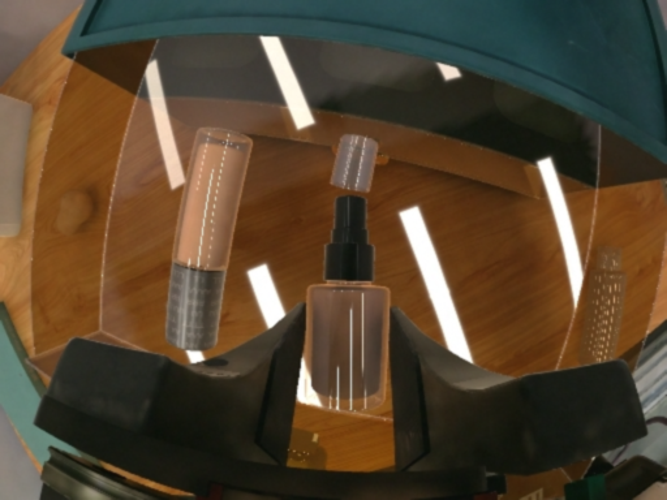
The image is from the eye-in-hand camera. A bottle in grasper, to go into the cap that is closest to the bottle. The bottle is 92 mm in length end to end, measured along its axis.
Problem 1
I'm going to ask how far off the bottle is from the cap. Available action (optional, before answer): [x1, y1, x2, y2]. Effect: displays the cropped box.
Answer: [270, 150, 460, 340]
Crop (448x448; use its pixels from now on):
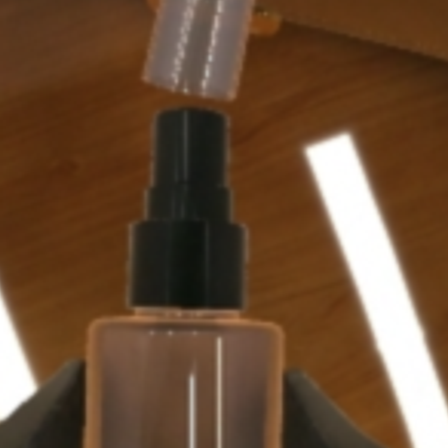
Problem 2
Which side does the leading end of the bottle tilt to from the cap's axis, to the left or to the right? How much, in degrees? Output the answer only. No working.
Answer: 10° left
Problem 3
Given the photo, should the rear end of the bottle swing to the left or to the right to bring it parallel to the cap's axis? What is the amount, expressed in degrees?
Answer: 10° left
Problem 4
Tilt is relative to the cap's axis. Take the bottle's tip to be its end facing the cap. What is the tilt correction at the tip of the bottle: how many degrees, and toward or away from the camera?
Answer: 10° toward the camera
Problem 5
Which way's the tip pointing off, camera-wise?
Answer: Away from the camera.
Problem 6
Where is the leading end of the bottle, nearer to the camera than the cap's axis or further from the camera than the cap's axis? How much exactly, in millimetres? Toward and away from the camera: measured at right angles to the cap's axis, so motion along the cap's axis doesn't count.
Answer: Hard to tell from this view: probably between 20 mm nearer and 0 mm. I'd look again from closer, or from another side.
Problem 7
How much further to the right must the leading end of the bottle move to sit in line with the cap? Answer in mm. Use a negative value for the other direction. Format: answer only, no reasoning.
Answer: -2
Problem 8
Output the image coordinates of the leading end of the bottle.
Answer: (190, 116)
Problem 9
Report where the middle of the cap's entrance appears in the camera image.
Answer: (188, 88)
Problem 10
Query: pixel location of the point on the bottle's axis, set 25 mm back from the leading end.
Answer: (188, 243)
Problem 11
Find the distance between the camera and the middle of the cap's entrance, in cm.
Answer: 15.6 cm
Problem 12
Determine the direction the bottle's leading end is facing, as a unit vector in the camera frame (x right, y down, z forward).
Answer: [0.03, -0.99, 0.11]
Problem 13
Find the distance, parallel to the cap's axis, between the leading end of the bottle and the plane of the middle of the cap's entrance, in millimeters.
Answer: 6 mm
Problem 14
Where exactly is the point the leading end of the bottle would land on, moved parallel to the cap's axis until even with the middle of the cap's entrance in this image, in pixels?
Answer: (197, 85)
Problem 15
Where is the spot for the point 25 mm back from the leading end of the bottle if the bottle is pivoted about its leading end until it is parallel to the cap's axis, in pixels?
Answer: (164, 241)
